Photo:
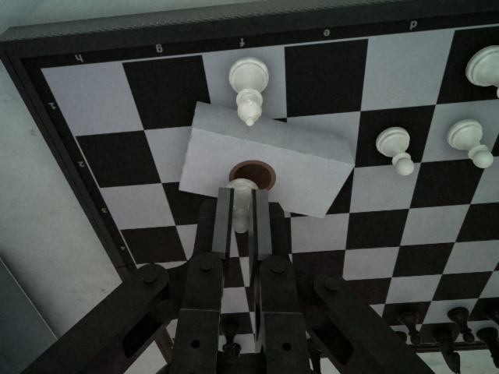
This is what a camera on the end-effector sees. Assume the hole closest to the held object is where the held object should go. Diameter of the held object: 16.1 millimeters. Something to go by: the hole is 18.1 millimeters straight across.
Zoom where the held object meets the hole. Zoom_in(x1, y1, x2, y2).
zoom_in(180, 140, 280, 240)
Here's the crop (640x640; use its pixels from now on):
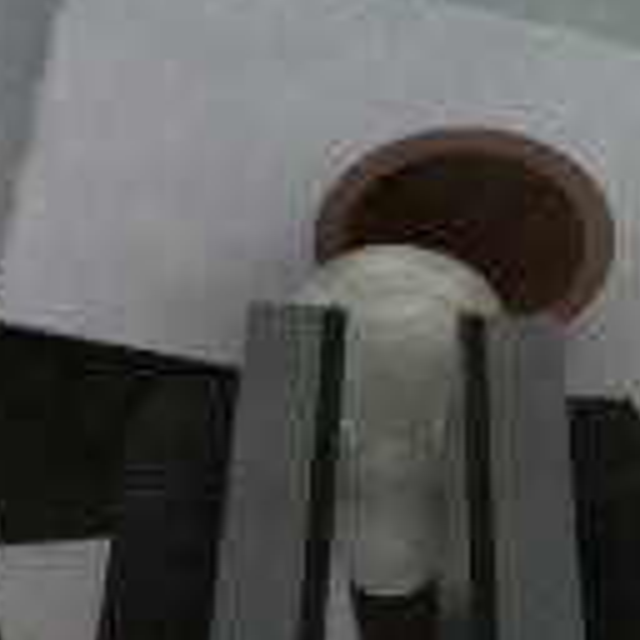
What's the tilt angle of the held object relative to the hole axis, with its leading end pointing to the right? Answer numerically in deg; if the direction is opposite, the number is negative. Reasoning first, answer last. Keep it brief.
Leading end at [396, 321]
20 mm back along its center line: [389, 517]
If it were straight, that would be at [395, 519]
The difference has a component of 6.0 px to the left
At about 14.54 px/mm, that's 6.0 / 14.54 = 0.4 mm
Its back end leans asin(0.4 / 20) = 1° that way, so its leading end points to the right
Answer: 1
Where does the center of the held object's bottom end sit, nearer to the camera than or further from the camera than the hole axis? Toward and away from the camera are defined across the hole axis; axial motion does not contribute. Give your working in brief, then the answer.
Leading end at [396, 321], hole at [463, 246]
Gap along the axis ≈ 2.5 mm
Pushed straight in, it lands at [397, 299]
Its miss has a component of 52.8 px further from the camera
Scale that way ≈ 10.0 px/mm
Offset = 52.8 / 10.0 = 5.3 mm
Answer: Further
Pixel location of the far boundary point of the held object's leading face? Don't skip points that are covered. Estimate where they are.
[398, 399]
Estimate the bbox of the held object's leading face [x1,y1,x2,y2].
[288, 239, 505, 399]
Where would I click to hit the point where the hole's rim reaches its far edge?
[463, 335]
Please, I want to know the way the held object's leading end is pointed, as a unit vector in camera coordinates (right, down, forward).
[0.01, -0.67, 0.75]
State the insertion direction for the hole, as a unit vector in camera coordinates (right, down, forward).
[-0.01, -0.67, 0.74]
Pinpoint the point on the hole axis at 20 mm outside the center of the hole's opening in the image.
[468, 438]
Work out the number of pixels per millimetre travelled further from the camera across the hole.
10.2
